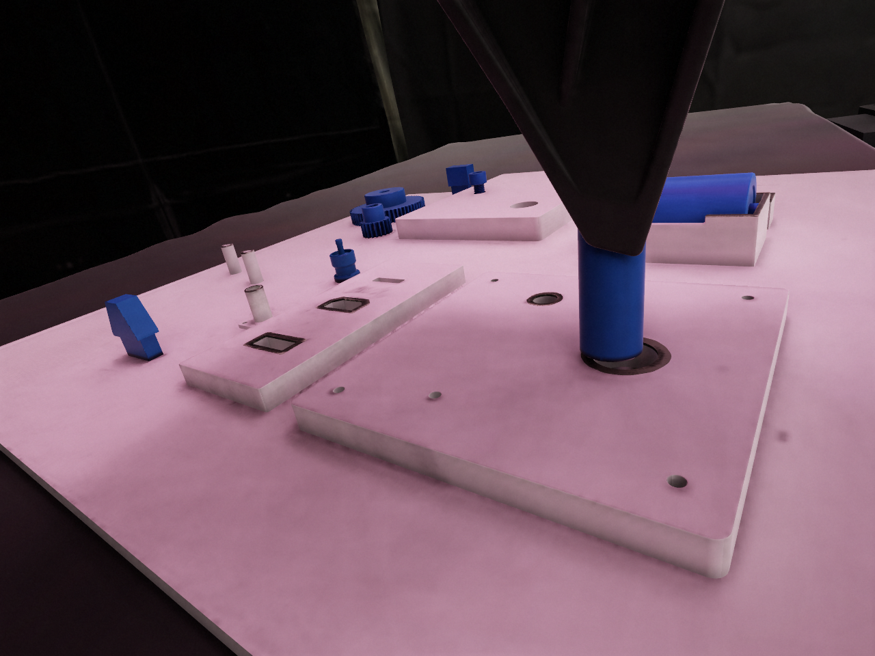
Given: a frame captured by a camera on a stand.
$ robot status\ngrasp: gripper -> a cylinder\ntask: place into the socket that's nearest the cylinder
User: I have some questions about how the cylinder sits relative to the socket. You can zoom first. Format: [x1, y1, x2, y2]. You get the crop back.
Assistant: [510, 190, 720, 400]
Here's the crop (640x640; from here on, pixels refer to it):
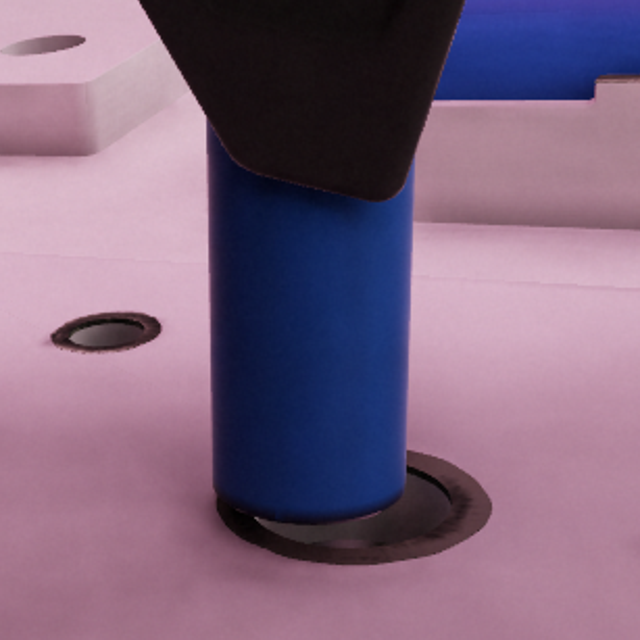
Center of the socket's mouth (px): (347, 500)
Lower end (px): (307, 488)
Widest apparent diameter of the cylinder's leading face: 192 px
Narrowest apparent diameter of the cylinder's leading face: 74 px
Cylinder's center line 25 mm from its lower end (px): (308, 210)
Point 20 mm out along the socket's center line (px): (343, 289)
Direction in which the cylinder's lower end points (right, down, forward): [0.11, 0.93, 0.35]
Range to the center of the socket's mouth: 14.6 cm
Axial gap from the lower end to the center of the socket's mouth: 2 mm
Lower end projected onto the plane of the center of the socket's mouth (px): (307, 511)
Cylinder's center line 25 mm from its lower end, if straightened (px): (298, 216)
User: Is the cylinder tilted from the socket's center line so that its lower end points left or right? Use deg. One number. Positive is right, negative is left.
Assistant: -2
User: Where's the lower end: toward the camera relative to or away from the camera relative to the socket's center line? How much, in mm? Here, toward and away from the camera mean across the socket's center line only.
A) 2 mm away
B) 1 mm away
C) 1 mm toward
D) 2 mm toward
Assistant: D
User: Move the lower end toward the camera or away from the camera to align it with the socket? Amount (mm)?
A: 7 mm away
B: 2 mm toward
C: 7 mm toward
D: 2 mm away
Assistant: D
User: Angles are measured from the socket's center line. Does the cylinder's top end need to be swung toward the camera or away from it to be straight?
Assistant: The top end needs to be swung toward the camera.
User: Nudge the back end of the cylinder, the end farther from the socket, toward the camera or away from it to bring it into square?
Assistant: Toward the camera
